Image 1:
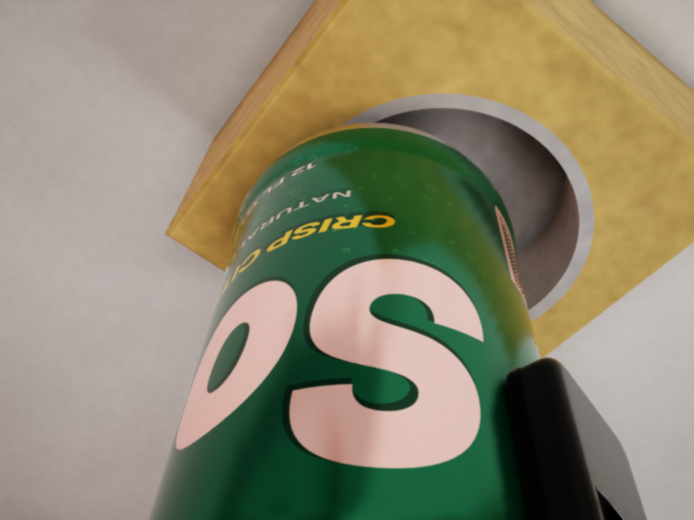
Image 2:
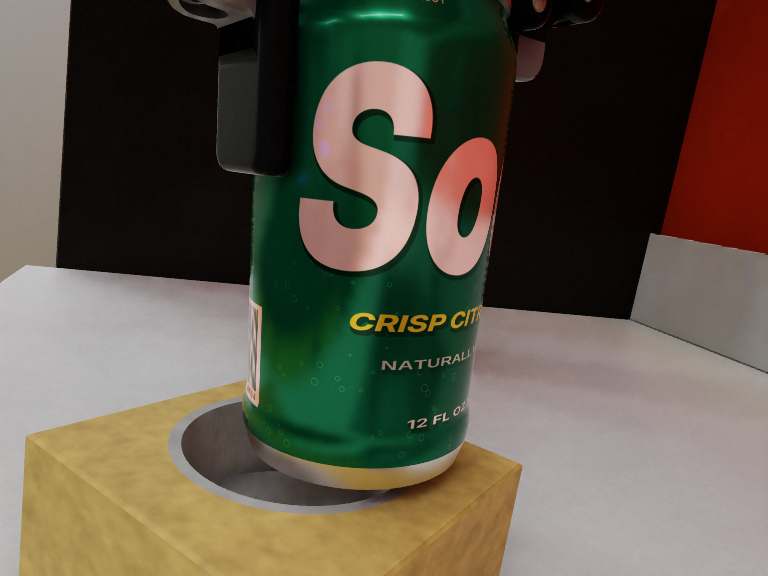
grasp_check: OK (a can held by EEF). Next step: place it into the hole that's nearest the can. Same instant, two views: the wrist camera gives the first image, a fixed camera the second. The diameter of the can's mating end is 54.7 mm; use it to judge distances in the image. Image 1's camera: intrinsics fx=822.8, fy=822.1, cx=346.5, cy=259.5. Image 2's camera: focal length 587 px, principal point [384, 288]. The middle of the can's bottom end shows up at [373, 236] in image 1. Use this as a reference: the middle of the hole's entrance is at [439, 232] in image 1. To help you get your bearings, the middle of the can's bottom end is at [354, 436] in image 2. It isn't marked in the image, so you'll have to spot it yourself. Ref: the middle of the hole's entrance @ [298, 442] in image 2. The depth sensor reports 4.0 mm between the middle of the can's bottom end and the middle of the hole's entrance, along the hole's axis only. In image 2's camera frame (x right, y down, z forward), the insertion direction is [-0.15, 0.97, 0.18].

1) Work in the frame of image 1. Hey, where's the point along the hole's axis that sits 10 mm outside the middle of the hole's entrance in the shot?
[438, 260]
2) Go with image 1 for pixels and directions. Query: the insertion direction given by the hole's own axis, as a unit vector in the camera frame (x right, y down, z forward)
[0.11, -0.58, 0.81]
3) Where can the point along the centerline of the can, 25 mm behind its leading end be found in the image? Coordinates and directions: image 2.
[362, 339]
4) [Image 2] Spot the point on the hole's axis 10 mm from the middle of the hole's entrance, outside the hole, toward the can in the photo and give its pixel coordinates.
[304, 405]
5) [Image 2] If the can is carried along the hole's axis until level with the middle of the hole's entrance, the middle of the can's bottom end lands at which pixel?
[352, 451]
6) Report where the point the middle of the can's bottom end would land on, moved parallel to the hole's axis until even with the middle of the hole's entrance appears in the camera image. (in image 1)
[374, 225]
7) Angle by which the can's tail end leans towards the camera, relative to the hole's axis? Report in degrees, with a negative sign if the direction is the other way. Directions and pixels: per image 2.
0
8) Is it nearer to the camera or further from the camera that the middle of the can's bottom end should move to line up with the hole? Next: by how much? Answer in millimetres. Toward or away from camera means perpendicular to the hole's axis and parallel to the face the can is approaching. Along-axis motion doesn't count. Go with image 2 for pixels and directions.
1 mm further
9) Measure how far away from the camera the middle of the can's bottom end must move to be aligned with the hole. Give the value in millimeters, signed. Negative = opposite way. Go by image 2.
1
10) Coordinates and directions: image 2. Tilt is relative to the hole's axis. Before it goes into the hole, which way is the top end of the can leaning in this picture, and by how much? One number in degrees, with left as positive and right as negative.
4°
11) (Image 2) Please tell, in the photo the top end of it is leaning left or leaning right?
left
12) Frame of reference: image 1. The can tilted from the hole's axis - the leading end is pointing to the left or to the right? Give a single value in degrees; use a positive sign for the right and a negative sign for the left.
-4
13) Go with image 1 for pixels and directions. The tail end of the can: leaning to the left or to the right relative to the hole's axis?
Right
